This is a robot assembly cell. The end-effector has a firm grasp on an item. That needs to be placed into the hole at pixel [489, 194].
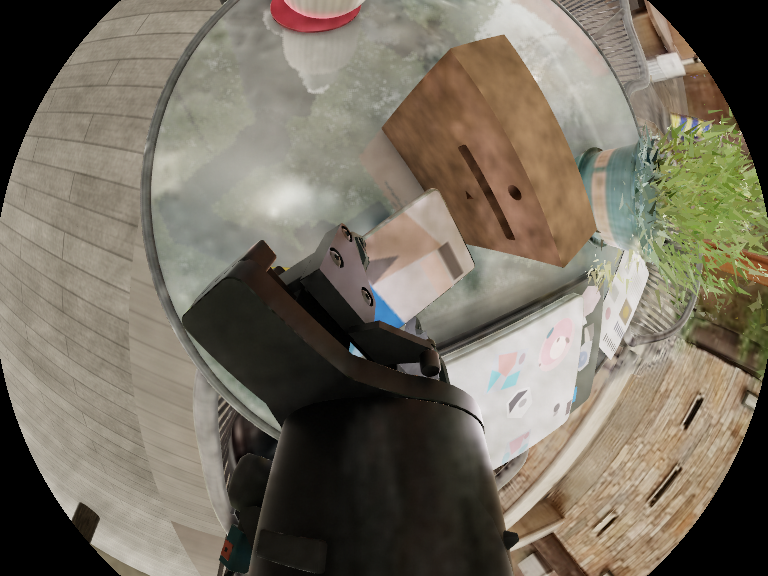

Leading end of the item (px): [456, 228]
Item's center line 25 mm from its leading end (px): [427, 250]
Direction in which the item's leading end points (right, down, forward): [0.79, -0.61, 0.05]

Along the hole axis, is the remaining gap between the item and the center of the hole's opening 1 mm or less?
No
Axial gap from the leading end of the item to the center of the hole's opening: 22.4 mm
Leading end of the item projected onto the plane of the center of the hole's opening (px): [480, 210]
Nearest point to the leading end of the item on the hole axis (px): [463, 213]

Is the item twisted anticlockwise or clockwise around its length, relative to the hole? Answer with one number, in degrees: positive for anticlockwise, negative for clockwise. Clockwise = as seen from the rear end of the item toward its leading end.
-8

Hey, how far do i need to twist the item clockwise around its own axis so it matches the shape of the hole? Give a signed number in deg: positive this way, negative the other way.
-8

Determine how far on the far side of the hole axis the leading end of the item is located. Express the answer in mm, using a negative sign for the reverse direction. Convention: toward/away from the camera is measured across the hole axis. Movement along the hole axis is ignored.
21.5

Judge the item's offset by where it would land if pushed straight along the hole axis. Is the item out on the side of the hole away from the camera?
Yes
